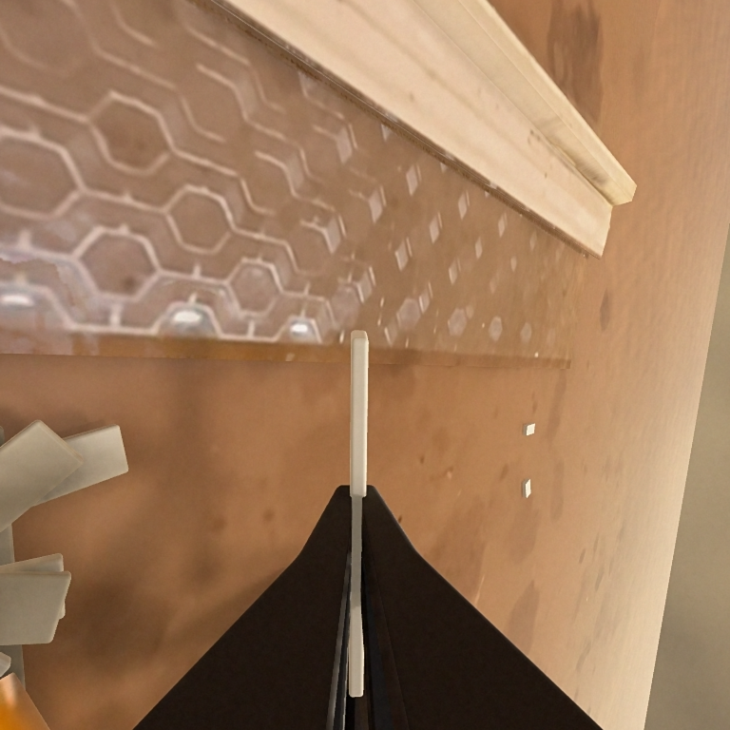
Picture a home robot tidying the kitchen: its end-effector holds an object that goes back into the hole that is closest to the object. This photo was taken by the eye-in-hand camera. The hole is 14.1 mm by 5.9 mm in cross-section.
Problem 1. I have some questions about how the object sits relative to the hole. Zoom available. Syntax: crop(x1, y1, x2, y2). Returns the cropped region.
crop(230, 430, 530, 730)
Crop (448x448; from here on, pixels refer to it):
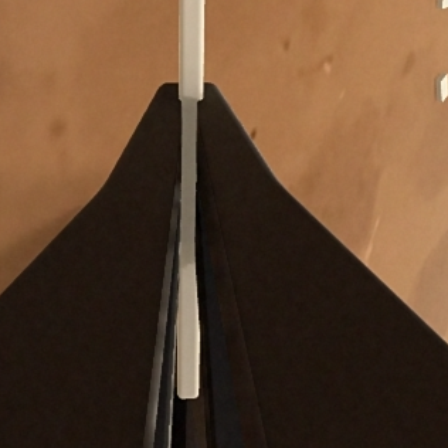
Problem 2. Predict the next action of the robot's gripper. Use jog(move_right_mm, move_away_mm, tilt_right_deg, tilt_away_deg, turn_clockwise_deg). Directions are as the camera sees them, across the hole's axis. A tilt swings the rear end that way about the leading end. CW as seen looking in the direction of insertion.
jog(-1.5, -2.9, 0, 3, -10)
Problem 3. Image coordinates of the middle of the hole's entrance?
(176, 424)
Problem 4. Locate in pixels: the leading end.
(187, 369)
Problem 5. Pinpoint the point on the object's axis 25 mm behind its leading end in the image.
(188, 238)
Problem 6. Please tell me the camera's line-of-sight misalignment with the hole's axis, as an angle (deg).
43
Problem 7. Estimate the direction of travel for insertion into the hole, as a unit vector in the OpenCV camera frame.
[-0.02, 0.98, 0.17]
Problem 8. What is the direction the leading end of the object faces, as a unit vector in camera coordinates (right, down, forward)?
[-0.01, 0.98, 0.22]
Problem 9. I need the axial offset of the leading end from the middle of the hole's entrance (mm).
8
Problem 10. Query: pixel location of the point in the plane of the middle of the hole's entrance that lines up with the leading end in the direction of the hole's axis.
(186, 408)
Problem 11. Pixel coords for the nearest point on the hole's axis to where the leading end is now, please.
(177, 384)
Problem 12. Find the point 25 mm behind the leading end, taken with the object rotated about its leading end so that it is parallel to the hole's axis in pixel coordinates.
(190, 233)
